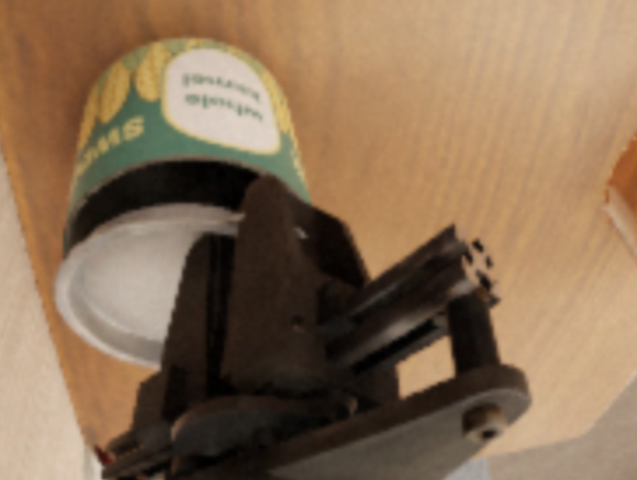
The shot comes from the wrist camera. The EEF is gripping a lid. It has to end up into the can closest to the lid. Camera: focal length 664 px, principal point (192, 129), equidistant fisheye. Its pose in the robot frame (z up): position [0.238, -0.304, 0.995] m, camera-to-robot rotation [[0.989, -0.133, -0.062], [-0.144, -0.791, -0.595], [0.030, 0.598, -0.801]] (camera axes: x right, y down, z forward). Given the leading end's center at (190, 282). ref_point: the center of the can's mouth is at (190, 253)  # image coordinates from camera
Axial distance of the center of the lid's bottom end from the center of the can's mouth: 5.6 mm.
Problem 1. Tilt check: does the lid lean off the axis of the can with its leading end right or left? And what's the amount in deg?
right, 4°
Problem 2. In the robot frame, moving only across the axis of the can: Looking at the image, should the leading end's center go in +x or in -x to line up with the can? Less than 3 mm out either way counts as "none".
none
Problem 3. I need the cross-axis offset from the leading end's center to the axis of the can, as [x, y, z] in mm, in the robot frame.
[0.9, 4.5, 0.0]
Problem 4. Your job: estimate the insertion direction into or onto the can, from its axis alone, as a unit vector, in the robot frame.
[0.00, 0.00, -1.00]
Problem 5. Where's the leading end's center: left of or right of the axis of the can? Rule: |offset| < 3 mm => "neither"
neither
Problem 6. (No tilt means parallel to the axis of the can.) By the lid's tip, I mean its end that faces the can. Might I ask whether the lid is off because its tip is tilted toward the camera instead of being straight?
Yes
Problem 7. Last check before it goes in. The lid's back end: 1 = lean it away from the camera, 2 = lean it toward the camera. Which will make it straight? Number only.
2
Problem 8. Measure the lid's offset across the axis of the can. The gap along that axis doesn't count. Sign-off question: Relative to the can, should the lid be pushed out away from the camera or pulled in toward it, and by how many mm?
In toward the camera, 4.6 mm
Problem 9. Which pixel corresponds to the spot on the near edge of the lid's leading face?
(186, 202)
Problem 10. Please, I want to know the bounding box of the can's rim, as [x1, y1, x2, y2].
[70, 159, 312, 325]
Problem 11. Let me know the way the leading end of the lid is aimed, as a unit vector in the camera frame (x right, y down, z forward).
[0.04, -0.66, 0.75]
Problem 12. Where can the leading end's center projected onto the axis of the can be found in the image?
(191, 270)
